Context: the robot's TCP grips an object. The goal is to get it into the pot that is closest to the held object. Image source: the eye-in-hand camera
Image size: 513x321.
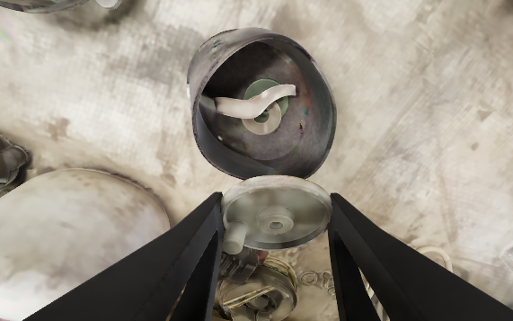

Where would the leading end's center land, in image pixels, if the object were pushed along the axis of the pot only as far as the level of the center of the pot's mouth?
[272, 165]

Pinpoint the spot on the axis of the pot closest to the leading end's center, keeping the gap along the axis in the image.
[272, 155]

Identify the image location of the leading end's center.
[276, 210]

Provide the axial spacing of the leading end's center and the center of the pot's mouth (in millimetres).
40.1 mm

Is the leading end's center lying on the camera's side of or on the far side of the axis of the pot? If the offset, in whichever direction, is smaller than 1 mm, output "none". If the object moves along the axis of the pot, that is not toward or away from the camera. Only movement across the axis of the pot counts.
far side

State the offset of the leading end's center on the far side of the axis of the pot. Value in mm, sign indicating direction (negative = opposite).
23.8

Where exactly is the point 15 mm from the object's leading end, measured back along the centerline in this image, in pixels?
[277, 243]

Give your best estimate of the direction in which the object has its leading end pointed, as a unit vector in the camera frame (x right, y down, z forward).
[-0.04, -0.72, 0.69]

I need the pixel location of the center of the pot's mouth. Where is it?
[269, 121]

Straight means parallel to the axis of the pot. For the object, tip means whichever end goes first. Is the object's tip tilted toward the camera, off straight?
Yes.

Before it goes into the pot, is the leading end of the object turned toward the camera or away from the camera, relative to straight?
toward
